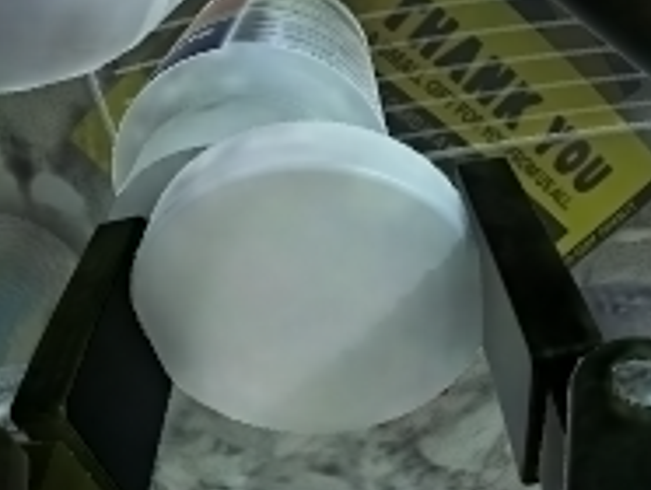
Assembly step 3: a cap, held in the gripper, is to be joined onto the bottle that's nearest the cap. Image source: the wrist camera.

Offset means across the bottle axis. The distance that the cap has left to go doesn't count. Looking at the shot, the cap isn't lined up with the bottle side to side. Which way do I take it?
Left
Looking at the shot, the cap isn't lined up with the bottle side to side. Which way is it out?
Right
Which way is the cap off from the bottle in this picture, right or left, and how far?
Right, 11.0 mm
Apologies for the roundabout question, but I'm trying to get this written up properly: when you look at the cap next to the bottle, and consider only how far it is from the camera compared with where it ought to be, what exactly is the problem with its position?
It's too close to the camera
